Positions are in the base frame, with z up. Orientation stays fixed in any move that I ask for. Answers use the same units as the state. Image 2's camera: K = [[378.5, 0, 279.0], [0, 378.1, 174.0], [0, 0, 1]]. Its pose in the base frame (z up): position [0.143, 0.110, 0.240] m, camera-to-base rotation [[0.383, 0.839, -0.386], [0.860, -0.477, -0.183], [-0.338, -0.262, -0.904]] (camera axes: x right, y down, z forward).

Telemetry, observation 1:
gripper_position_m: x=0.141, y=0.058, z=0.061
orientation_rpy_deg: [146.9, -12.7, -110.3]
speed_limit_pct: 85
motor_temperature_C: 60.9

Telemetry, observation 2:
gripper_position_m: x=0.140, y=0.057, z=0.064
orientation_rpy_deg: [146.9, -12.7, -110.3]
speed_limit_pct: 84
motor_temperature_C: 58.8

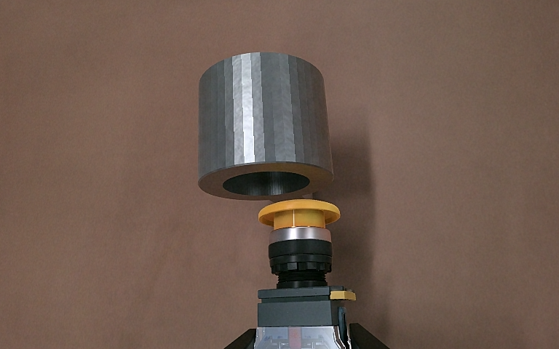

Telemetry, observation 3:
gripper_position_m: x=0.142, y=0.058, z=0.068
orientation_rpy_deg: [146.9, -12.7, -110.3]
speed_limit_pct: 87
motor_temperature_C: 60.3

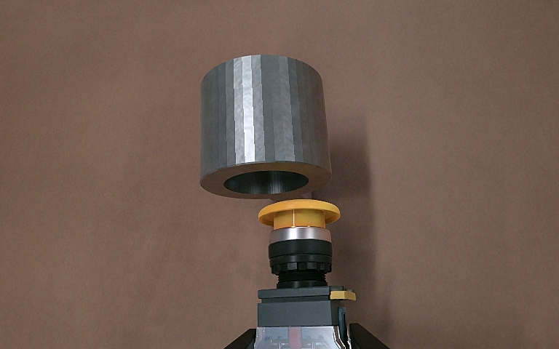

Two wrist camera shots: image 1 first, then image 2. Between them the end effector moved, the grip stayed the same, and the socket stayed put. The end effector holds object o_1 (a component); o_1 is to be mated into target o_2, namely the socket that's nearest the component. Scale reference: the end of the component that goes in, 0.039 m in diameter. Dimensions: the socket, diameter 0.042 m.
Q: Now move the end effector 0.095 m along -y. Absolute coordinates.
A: x=0.142, y=-0.037, z=0.068
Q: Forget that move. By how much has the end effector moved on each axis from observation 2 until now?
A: x=0.002, y=0.001, z=0.004
